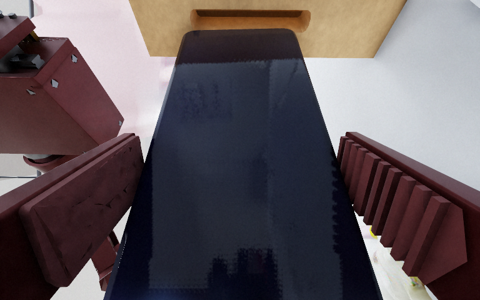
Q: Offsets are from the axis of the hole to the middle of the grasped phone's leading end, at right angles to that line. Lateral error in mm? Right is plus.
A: -7.7 mm

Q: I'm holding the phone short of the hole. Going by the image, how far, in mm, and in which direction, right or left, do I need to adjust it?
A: 7.7 mm, right

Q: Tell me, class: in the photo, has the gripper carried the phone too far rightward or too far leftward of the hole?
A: It has carried it too far leftward.

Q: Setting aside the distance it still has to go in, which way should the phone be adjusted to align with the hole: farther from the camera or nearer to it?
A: Nearer

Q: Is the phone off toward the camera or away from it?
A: away

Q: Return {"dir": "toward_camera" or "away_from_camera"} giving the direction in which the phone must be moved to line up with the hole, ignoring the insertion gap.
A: {"dir": "toward_camera"}
